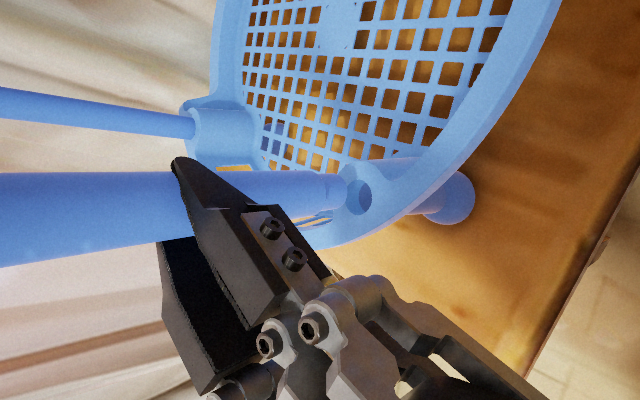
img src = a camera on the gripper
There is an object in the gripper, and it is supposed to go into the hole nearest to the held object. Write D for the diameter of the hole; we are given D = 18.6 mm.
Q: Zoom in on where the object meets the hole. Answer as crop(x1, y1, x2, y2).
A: crop(180, 80, 420, 320)
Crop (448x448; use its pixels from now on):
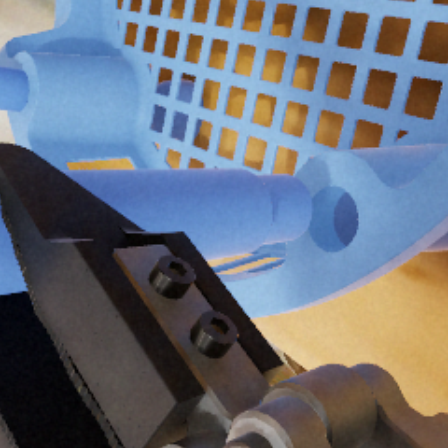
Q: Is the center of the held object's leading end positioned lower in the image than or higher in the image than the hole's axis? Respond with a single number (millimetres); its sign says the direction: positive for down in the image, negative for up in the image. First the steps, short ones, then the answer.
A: Leading end at [286, 207], hole at [331, 219]
Gap along the axis ≈ 16.4 mm
Pushed straight in, it lands at [326, 208]
Its miss has a component of 11.0 px up in the image
Scale that way ≈ 3.5 px/mm
Offset = 11.0 / 3.5 = 3.1 mm
So: -3.1
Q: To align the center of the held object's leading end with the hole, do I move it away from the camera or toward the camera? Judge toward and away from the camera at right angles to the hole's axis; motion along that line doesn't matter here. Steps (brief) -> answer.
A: Leading end at [286, 207], hole at [331, 219]
Gap along the axis ≈ 16.4 mm
Pushed straight in, it lands at [326, 208]
Its miss has a component of 5.4 px away from the camera
Scale that way ≈ 2.7 px/mm
Offset = 5.4 / 2.7 = 2.0 mm
So: Toward
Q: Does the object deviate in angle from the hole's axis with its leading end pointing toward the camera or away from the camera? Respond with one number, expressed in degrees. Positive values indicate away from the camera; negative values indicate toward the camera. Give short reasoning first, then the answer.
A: Leading end at [286, 207]
50 mm back along its center line: [146, 219]
If it were straight, that would be at [127, 205]
The difference has a component of 17.1 px toward the camera
At about 2.65 px/mm, that's 17.1 / 2.65 = 6.5 mm
Its back end leans asin(6.5 / 50) = 7° that way, so its leading end points away from the camera
So: 7
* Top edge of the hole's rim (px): [331, 185]
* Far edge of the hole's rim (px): [306, 218]
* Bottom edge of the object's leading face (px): [287, 240]
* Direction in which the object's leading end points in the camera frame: [0.62, -0.07, 0.78]
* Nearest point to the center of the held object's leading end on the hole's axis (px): [292, 219]
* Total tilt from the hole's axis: 8 degrees
